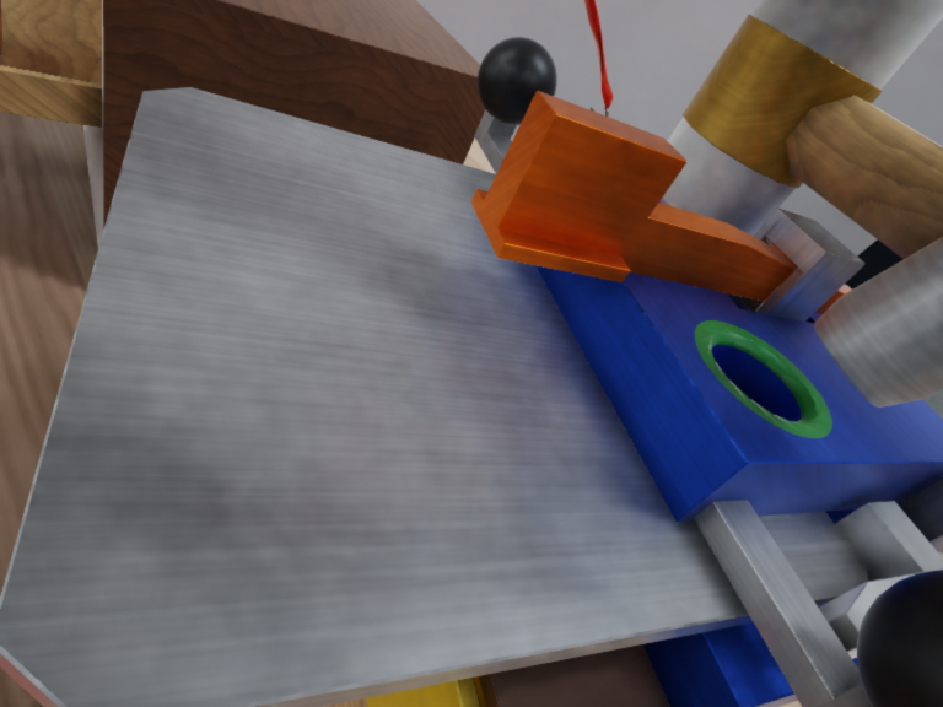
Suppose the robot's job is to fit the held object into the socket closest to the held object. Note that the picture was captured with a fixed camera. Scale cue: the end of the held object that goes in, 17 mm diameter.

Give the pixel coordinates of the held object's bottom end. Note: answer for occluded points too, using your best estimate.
(844, 364)
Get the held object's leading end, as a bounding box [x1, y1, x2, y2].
[811, 321, 879, 410]
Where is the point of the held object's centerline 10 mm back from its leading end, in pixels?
(920, 325)
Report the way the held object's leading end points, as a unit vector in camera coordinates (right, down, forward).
[-0.65, 0.53, 0.54]
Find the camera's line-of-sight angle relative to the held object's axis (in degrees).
84°
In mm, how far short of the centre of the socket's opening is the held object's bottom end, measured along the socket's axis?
13 mm
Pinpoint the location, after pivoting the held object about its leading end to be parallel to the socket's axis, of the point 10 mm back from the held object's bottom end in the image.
(904, 313)
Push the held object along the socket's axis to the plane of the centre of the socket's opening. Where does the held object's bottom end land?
(780, 418)
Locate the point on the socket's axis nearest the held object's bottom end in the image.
(818, 321)
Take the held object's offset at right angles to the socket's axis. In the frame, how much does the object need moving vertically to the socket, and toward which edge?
7 mm, toward the top edge
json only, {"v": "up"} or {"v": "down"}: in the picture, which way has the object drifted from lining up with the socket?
{"v": "down"}
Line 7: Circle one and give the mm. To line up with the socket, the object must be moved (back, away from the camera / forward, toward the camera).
Back, away from the camera, 8 mm
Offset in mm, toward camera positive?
8 mm
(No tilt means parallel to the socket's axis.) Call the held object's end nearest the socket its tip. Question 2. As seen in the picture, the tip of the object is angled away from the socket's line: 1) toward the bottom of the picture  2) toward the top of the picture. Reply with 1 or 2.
2
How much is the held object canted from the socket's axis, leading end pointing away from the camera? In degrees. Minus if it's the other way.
-11
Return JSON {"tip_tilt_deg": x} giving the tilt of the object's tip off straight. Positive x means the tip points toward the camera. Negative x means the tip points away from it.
{"tip_tilt_deg": 11}
